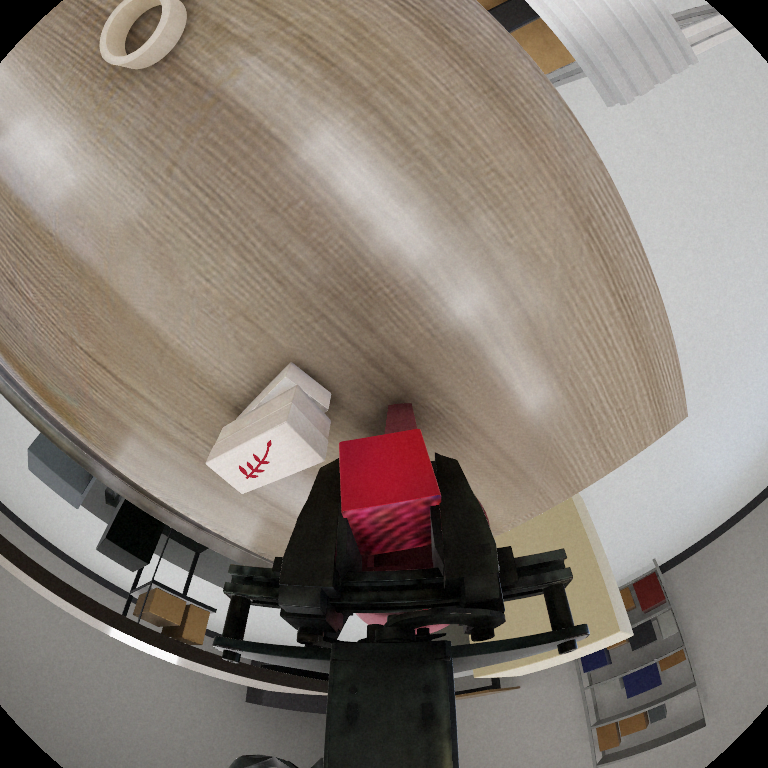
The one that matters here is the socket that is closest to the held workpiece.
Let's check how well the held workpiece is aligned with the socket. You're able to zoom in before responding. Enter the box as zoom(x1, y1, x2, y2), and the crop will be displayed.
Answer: zoom(310, 410, 510, 610)
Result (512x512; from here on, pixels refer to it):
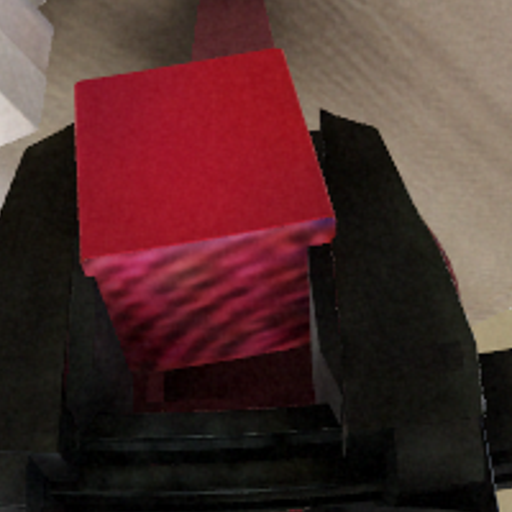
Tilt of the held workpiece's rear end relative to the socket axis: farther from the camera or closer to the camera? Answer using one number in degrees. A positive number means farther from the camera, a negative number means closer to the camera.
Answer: 1
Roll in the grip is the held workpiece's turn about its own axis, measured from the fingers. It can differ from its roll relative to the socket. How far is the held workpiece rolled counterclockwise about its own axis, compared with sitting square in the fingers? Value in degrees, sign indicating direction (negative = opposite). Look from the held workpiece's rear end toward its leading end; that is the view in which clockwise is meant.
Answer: 8
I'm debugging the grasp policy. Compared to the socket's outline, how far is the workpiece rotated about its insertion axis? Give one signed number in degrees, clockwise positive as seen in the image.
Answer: -8°
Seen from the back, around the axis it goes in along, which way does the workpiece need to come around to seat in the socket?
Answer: Clockwise
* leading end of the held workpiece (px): (214, 273)
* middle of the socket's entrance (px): (243, 311)
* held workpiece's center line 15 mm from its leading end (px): (203, 211)
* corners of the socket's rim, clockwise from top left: (153, 238), (328, 226), (347, 390), (146, 401)
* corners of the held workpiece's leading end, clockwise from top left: (110, 212), (291, 181), (334, 340), (124, 376)
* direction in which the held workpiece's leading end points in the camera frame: [0.11, 0.83, 0.55]
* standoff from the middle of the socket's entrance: 13 mm
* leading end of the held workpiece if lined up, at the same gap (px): (238, 267)
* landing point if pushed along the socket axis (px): (221, 317)
